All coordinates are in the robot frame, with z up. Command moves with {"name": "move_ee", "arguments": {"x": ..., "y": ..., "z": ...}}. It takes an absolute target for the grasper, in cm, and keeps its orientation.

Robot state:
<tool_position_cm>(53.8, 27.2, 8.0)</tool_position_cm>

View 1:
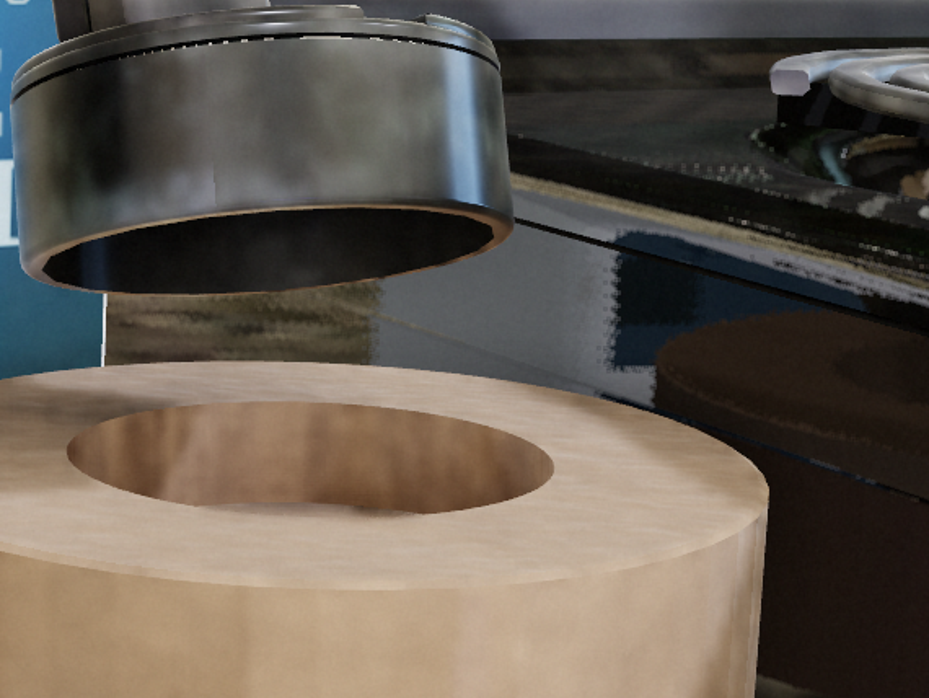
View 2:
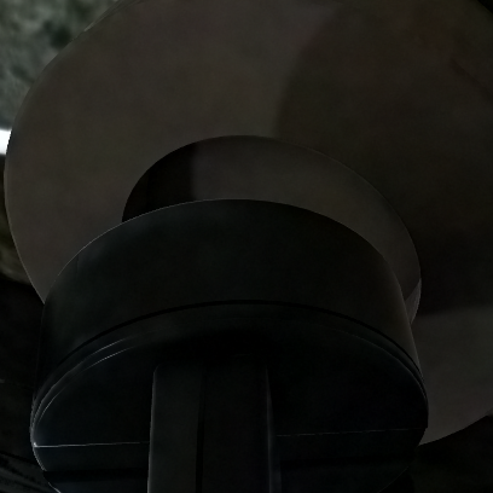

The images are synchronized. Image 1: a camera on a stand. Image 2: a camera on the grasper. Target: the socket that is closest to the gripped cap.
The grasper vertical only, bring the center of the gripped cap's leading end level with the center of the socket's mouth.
{"name": "move_ee", "arguments": {"x": 53.8, "y": 27.2, "z": 5.6}}
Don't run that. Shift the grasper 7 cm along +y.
{"name": "move_ee", "arguments": {"x": 53.8, "y": 34.2, "z": 8.0}}
